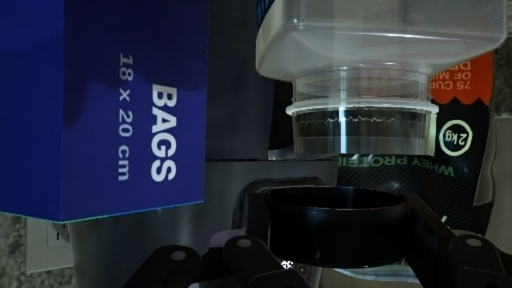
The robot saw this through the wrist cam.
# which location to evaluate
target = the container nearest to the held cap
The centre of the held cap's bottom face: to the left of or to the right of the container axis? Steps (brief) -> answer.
Leading end at (333, 196), container at (358, 153)
Gap along the axis ≈ 16.3 mm
Pushed straight on, it lands at (334, 153)
Its miss has a component of 24.4 px to the left
Scale that way ≈ 2.68 px/mm
Offset = 24.4 / 2.68 = 9.1 mm
Final answer: Left
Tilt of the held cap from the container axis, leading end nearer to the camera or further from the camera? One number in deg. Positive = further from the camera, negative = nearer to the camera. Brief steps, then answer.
If it were straight, the held cap would be seen about 96° from end-on
It's seen about 99° from end-on
Its back end leans 99 - 96 = 3° further from the camera, so its leading end points nearer to the camera
Final answer: -3
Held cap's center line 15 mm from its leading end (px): (333, 234)
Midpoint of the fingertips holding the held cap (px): (329, 212)
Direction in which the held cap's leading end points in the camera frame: [0.01, -1.00, -0.04]
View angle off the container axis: 90 degrees
